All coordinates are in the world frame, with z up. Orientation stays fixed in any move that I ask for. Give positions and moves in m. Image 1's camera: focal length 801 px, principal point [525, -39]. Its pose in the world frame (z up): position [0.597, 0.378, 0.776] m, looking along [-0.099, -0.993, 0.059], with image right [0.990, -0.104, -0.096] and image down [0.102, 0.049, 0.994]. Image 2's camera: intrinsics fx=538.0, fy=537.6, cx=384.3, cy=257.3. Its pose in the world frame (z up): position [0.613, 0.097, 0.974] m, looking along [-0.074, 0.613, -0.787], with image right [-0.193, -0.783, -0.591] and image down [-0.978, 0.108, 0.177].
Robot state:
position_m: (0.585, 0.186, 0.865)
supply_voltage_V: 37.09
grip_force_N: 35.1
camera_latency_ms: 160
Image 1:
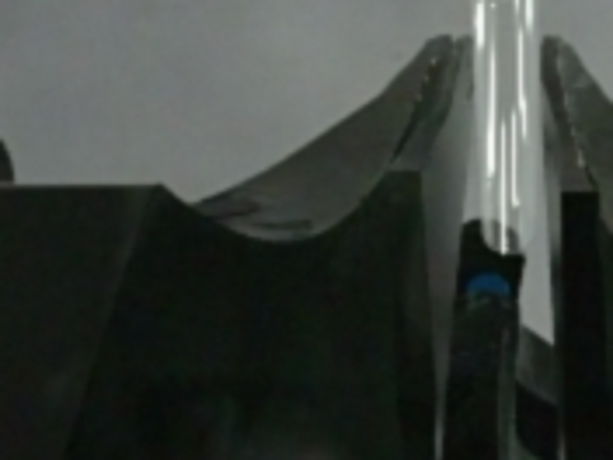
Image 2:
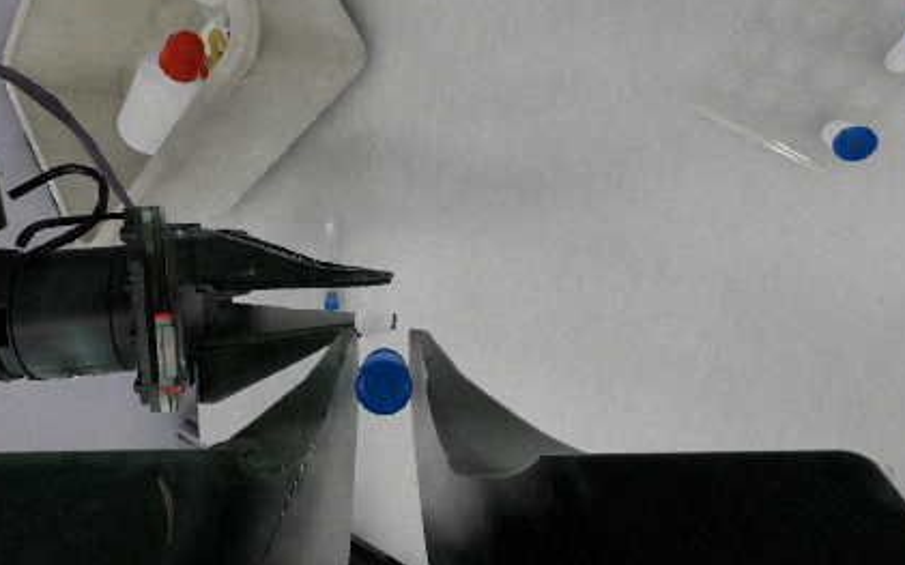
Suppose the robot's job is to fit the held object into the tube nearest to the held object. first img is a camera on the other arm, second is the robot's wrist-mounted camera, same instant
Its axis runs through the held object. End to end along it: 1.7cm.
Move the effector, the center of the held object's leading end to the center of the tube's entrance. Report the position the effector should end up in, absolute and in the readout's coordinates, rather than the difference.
(0.591, 0.208, 0.840)
